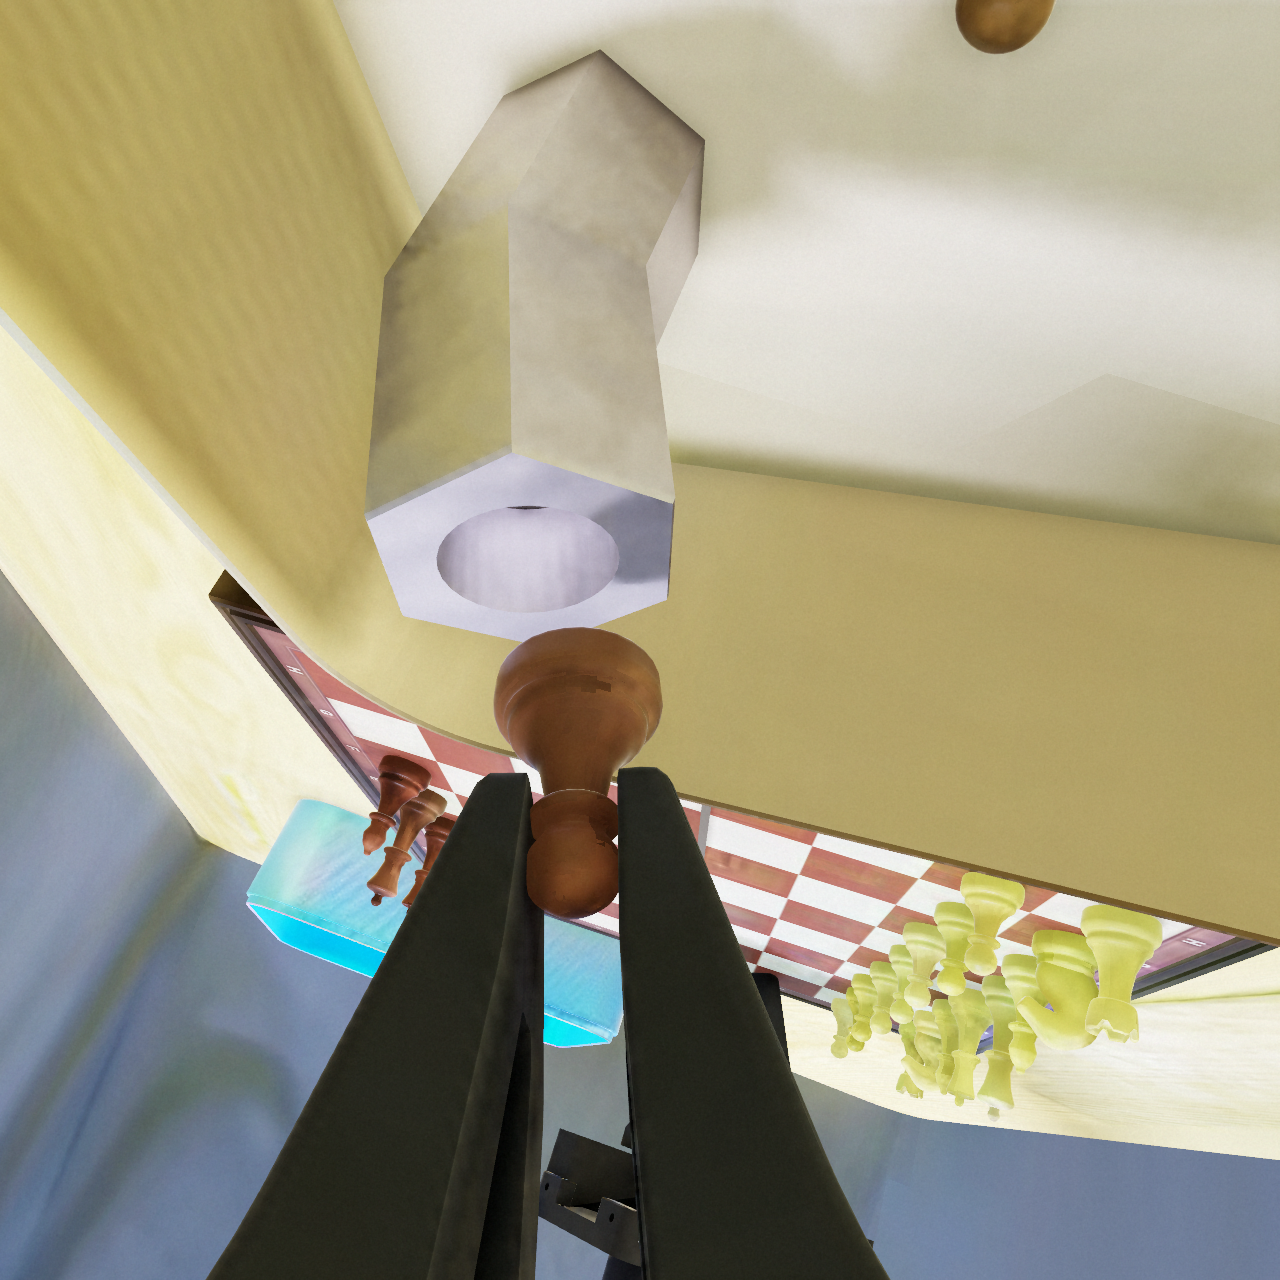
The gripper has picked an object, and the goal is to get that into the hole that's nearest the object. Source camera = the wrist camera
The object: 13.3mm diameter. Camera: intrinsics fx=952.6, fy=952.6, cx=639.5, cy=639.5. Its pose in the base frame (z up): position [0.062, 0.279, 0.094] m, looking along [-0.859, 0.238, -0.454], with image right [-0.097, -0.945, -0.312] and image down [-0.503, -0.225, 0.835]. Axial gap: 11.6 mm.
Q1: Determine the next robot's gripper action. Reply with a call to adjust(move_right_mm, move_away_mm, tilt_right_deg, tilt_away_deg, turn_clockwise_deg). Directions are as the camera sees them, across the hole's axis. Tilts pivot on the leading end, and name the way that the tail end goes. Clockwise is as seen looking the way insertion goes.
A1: adjust(-3.7, -0.5, 3, 15, 0)
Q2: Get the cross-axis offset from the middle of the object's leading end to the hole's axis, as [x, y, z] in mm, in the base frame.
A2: [1.0, 3.3, 1.4]
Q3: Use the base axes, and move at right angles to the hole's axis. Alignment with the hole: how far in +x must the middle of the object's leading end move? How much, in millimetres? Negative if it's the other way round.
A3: +1
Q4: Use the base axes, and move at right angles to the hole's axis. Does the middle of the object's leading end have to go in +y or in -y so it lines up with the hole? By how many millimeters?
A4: 3 mm +y
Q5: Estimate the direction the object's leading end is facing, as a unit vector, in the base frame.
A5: [-0.26, 0.37, -0.89]
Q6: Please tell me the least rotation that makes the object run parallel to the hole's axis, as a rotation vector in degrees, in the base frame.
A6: [1, -14, -6]
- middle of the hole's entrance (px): (529, 563)
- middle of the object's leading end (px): (578, 683)
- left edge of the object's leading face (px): (495, 684)
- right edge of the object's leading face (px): (660, 682)
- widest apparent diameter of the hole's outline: 183 px
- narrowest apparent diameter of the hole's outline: 106 px
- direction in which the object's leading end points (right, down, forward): [-0.04, -0.70, 0.71]
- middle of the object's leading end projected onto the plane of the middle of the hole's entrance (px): (572, 565)
